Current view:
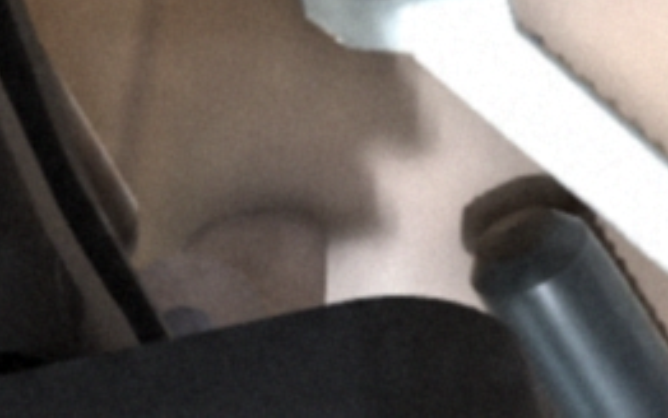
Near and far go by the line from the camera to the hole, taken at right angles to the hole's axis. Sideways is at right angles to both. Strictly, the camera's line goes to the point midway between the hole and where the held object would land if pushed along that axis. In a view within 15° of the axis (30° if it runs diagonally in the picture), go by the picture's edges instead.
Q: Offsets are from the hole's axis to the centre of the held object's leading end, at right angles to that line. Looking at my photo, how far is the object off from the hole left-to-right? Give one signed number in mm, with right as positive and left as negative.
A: +2 mm

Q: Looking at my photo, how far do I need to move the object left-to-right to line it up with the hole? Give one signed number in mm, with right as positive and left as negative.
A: -2 mm

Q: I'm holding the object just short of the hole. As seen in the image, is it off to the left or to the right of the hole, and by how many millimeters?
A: To the right, 2 mm

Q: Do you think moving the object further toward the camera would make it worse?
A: No

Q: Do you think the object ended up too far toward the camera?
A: No
